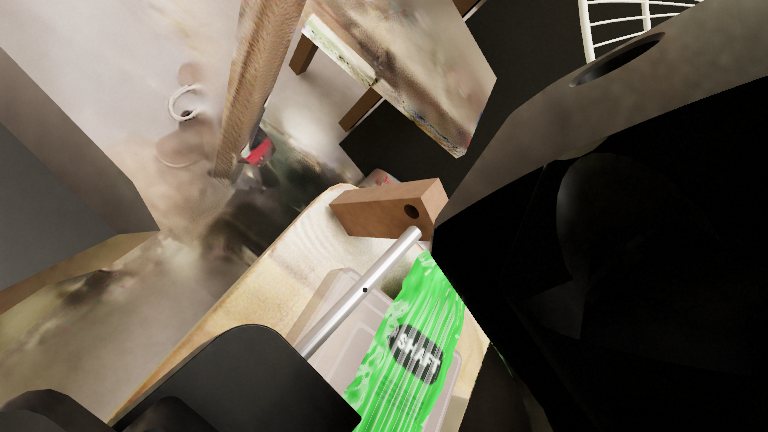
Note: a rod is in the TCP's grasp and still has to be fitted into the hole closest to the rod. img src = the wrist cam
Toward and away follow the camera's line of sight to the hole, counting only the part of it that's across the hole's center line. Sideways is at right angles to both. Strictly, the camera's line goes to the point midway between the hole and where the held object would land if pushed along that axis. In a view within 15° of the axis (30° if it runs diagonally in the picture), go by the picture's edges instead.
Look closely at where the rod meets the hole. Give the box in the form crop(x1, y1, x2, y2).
crop(360, 180, 460, 280)
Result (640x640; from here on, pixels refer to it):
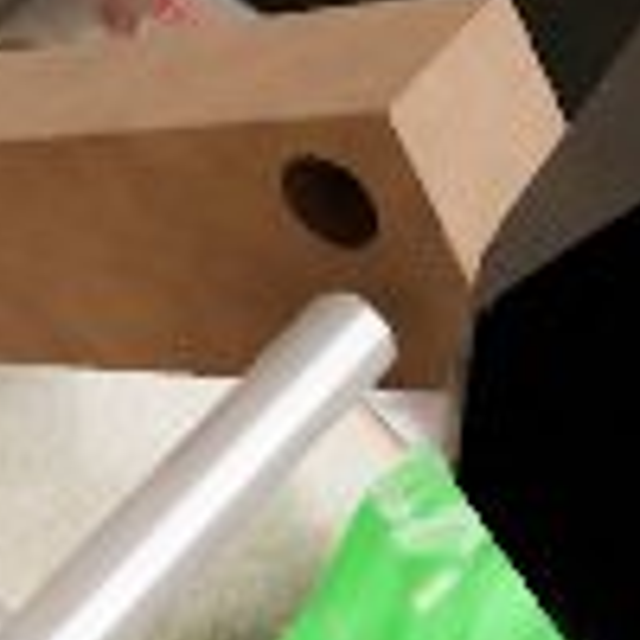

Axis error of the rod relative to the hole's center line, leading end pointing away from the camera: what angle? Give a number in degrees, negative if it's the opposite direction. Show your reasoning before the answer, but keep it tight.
Leading end at [362, 321]
30 mm back along its center line: [110, 590]
If it were straight, that would be at [135, 589]
The difference has a component of 20.7 px further from the camera
At about 5.81 px/mm, that's 20.7 / 5.81 = 3.6 mm
Its back end leans asin(3.6 / 30) = 7° that way, so its leading end points nearer to the camera
=> -7
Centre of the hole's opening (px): [329, 203]
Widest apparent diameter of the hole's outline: 116 px
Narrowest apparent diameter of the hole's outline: 69 px
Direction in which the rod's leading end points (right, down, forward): [0.65, -0.62, 0.43]
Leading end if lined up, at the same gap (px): [298, 236]
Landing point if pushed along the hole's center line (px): [392, 287]
